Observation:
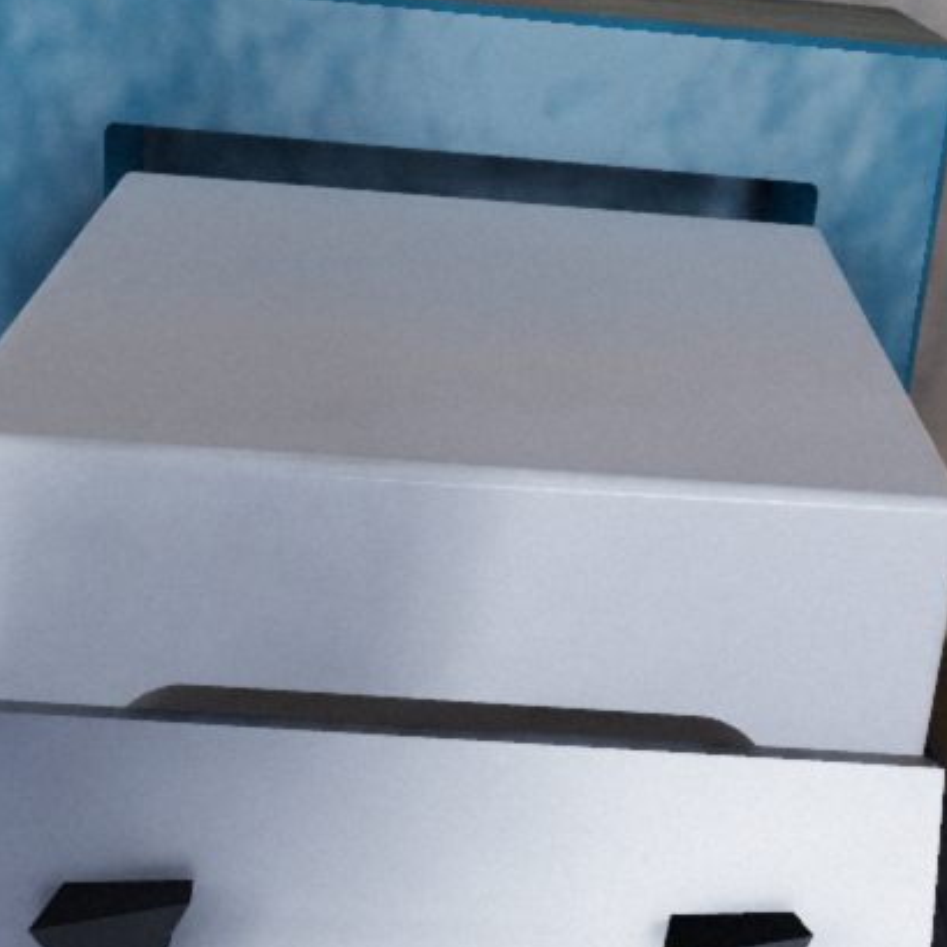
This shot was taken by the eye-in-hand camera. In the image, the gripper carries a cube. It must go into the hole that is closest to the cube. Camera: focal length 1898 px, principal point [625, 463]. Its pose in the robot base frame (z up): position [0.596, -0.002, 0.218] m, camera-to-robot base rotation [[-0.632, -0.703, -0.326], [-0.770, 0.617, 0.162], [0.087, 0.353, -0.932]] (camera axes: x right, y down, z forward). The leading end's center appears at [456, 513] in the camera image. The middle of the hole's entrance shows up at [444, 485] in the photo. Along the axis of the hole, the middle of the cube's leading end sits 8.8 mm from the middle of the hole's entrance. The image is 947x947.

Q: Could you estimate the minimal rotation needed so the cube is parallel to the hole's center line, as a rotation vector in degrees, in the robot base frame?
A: [3, 0, 0]

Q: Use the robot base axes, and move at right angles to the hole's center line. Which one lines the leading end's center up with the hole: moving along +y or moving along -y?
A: +y

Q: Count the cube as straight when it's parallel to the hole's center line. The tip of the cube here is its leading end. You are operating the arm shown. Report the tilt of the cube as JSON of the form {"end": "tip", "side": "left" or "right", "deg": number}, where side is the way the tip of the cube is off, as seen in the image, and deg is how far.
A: {"end": "tip", "side": "right", "deg": 1.8}

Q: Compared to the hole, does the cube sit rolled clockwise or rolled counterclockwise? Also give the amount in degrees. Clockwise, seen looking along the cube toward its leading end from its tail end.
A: 0.6° counterclockwise

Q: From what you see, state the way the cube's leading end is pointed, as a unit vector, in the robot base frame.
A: [0.01, -0.05, -1.00]

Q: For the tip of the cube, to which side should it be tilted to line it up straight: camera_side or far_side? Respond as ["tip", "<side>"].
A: ["tip", "far_side"]

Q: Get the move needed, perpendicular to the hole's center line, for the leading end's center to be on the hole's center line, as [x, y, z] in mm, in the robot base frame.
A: [0.4, 1.2, 0.0]

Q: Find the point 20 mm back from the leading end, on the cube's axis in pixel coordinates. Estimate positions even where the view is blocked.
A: [449, 604]

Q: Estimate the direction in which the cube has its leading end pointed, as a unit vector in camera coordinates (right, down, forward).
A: [-0.05, -0.39, 0.92]

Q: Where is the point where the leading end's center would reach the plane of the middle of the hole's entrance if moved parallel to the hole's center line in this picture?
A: [455, 481]
